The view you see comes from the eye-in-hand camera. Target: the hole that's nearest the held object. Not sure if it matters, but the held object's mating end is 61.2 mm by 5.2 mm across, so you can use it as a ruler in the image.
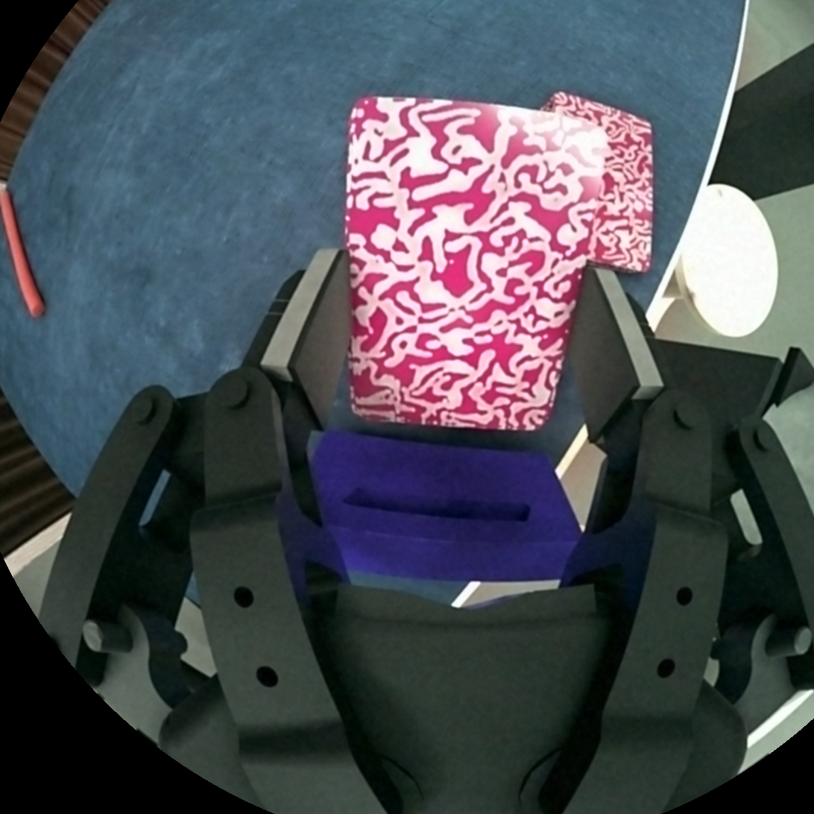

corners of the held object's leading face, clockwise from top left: [365, 412], [539, 420], [542, 430], [362, 422]
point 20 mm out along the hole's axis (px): [447, 462]
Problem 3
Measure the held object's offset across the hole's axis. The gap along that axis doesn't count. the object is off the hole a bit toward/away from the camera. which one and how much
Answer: away, 4.5 mm
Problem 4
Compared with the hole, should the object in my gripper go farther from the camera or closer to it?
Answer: It should go closer to the camera.
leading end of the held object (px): [452, 423]
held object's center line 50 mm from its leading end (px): [465, 263]
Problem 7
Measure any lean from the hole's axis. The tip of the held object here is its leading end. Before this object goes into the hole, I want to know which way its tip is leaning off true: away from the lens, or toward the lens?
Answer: Away from the lens
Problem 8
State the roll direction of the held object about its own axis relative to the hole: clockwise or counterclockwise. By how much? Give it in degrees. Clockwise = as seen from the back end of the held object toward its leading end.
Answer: 0°
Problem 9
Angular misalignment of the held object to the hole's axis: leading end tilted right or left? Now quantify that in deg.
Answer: right, 4°
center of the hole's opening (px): [439, 507]
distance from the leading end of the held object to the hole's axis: 4.5 mm
